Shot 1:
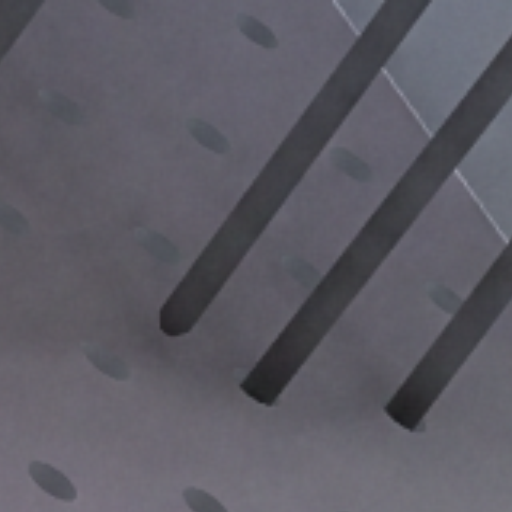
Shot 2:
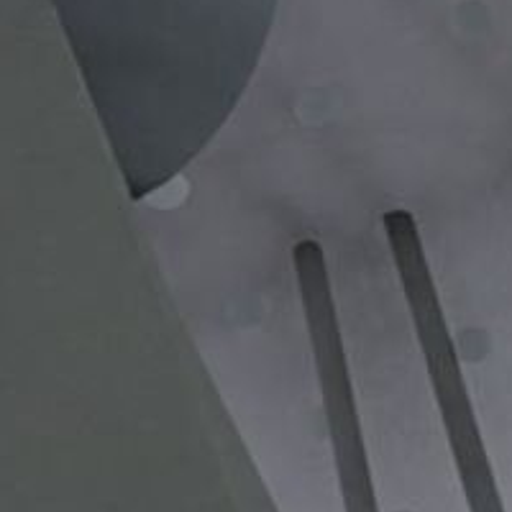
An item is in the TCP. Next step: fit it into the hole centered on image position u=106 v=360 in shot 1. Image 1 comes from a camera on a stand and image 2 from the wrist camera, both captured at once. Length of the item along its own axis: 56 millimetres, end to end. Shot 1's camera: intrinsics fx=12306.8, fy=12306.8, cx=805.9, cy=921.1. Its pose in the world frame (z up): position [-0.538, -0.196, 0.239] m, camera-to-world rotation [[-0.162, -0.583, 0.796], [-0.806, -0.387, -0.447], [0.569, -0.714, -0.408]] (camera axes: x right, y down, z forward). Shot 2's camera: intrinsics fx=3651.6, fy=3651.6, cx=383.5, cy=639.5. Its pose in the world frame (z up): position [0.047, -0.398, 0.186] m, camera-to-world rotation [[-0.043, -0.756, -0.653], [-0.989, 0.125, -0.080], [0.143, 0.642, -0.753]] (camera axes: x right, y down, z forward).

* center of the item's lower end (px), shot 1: (167, 330)
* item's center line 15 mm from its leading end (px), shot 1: (347, 84)
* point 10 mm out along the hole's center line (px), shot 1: (227, 197)
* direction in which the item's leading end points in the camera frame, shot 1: [-0.56, 0.72, 0.41]
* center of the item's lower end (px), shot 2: (306, 246)
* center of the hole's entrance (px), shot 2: (248, 309)
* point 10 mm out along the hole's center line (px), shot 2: (269, 411)
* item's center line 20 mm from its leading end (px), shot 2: (350, 457)
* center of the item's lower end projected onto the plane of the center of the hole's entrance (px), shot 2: (304, 240)
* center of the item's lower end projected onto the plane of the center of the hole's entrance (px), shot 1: (159, 340)
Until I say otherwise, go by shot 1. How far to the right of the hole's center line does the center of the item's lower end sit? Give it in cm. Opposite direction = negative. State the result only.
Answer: 0.1
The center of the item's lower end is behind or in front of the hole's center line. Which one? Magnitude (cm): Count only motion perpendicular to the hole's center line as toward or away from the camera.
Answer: behind, 0.5 cm
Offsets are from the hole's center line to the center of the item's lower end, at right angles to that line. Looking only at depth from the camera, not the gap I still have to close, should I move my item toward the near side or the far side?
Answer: Toward the near side.
